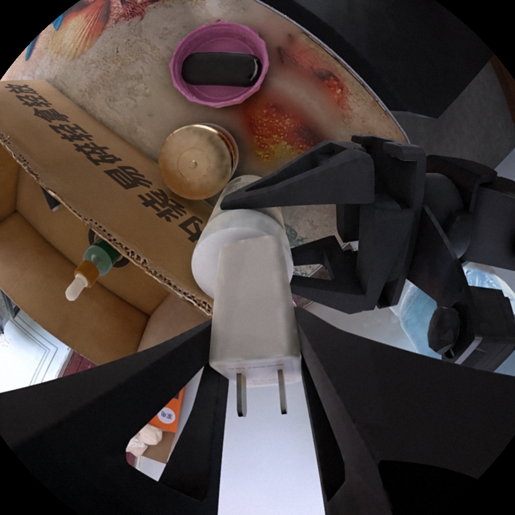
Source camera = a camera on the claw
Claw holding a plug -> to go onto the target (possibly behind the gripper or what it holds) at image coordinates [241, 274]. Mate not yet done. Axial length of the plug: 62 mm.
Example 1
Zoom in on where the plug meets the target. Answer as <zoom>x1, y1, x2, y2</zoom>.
<zoom>90, 150, 400, 460</zoom>
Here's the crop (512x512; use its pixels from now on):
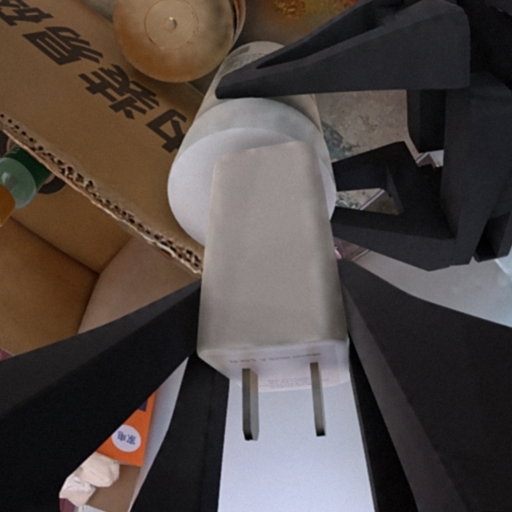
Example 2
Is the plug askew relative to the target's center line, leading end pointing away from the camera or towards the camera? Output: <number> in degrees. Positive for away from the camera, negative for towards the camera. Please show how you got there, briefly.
If it were straight, the plug would be seen about 39° from end-on
It's seen about 48° from end-on
Its tail end leans 48 - 39 = 9° away from the camera, so its leading end points towards the camera
Answer: -9
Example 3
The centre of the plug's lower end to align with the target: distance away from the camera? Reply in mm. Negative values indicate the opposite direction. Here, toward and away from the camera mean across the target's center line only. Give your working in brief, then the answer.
Leading end at x=276, y=198, target at x=250, y=205
Gap along the axis ≈ 3.8 mm
Pushed straight on, it lands at x=276, y=189
Its miss has a component of 17.7 px towards the camera
Scale that way ≈ 2.67 px/mm
Offset = 17.7 / 2.67 = 6.6 mm
Answer: 6.6
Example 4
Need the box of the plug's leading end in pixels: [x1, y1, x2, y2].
[209, 135, 328, 243]
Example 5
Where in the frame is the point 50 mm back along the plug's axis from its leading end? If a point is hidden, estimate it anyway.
x=286, y=383
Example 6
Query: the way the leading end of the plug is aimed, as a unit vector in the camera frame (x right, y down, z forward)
[-0.04, -0.71, 0.71]
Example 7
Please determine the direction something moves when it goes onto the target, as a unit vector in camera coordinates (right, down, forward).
[0.01, -0.58, 0.81]
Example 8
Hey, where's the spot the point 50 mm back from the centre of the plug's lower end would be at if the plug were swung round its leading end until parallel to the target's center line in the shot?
x=274, y=371
